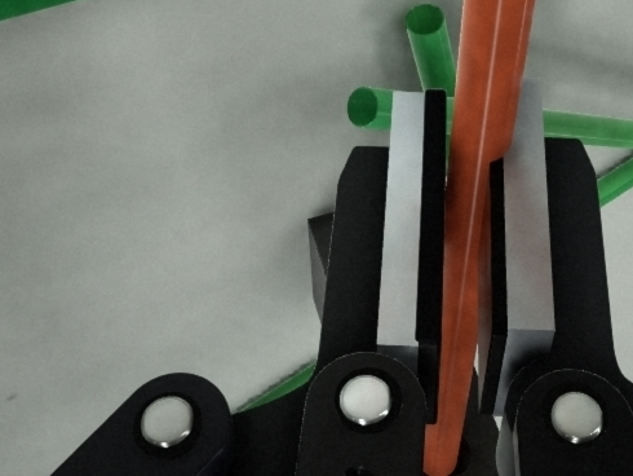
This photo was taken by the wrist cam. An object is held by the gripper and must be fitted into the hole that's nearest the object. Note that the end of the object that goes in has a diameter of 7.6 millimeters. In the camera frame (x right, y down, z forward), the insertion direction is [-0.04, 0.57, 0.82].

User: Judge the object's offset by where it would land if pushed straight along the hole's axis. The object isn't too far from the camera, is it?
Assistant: No, it isn't.

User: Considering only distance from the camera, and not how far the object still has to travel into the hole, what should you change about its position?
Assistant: Move it farther from the camera

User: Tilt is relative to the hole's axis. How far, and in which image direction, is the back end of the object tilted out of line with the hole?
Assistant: 2° to the left

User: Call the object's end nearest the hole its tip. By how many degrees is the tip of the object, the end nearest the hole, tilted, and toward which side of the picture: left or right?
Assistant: 2° to the right

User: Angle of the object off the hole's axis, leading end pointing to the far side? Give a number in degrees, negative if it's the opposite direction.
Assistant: -6

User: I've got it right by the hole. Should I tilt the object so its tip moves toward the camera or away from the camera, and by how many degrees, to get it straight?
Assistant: Tip away from the camera, 6°

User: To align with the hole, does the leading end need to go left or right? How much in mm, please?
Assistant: 2 mm right

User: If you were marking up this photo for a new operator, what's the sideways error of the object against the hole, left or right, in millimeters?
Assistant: Left, 2 mm
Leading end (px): (437, 458)
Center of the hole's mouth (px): (450, 454)
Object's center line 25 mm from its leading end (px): (445, 402)
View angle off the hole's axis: 17°
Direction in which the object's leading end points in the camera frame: [-0.02, 0.65, 0.76]
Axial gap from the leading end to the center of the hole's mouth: 1 mm
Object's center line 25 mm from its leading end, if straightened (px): (447, 416)
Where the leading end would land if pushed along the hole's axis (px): (437, 459)
